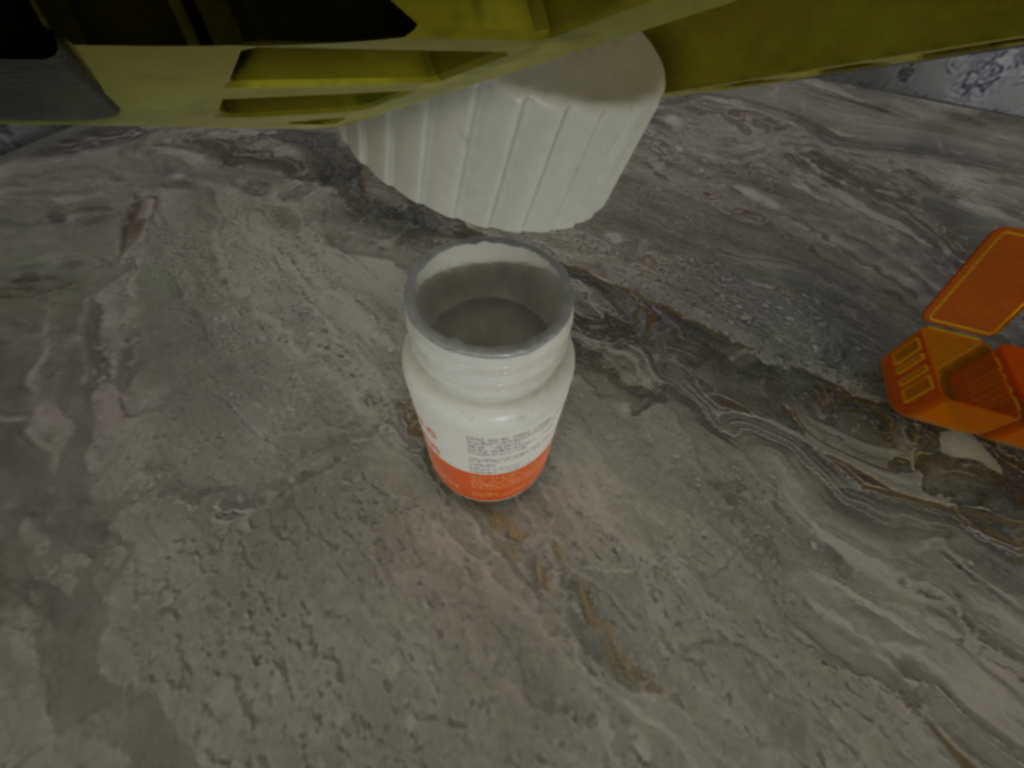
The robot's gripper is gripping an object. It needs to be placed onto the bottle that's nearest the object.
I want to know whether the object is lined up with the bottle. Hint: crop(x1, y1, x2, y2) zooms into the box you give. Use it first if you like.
crop(240, 30, 680, 470)
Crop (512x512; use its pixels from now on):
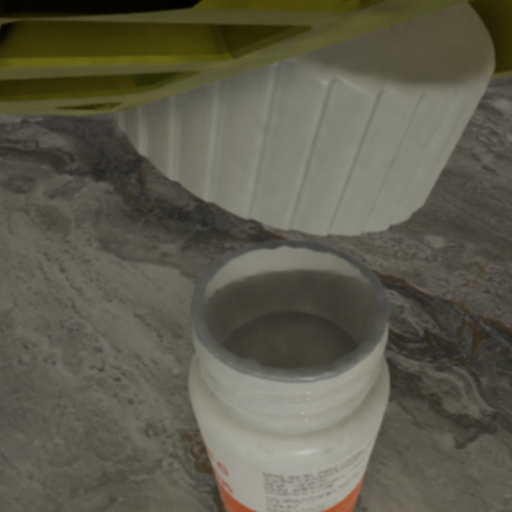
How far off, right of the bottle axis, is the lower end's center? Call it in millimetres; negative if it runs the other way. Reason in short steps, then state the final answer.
Lower end at [284, 120], bottle at [290, 300]
Gap along the axis ≈ 28.7 mm
Pushed straight on, it lands at [285, 293]
Its miss has a component of 5.0 px left
Scale that way ≈ 5.59 px/mm
Offset = 5.0 / 5.59 = 0.9 mm
=> -0.9
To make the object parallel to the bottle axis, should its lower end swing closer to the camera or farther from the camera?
Closer
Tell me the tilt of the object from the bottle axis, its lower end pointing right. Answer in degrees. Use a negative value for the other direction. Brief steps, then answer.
Lower end at [284, 120]
10 mm back along its center line: [304, 27]
If it were straight, that would be at [283, 20]
The difference has a component of 21.3 px right
At about 9.18 px/mm, that's 21.3 / 9.18 = 2.3 mm
Its rear end leans asin(2.3 / 10) = 13° that way, so its lower end points left
=> -13
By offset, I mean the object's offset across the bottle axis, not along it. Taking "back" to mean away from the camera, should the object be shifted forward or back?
forward
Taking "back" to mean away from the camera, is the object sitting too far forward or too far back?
too far back
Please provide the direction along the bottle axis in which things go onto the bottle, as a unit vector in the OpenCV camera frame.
[-0.05, 0.55, 0.83]
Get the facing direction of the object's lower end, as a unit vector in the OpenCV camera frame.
[-0.28, 0.47, 0.83]
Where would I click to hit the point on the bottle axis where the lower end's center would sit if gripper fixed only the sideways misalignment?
[291, 126]
